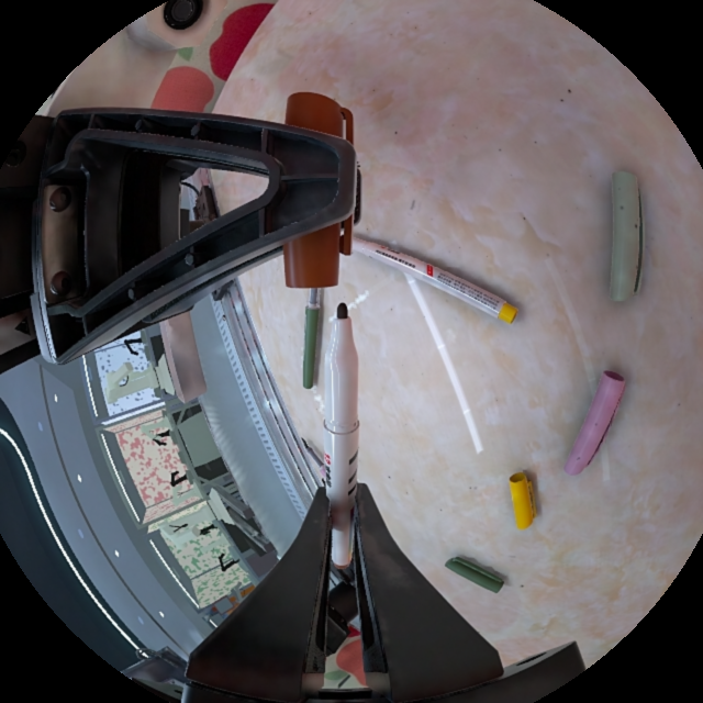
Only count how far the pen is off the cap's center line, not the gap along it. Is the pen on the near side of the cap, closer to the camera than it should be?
No
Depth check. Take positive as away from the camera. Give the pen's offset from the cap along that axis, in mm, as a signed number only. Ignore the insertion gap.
+3.2
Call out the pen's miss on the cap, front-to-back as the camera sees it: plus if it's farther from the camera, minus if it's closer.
+3.2 mm
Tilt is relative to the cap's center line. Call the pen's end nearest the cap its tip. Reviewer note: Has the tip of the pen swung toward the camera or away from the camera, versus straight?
The tip has swung 4.5° toward the camera.
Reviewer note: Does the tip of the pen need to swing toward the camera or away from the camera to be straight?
The tip needs to swing 4.5° away from the camera.
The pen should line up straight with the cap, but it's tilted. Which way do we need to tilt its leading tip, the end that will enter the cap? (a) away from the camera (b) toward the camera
a
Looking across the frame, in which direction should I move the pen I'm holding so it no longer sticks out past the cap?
To the left.
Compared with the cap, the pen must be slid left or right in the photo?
Left
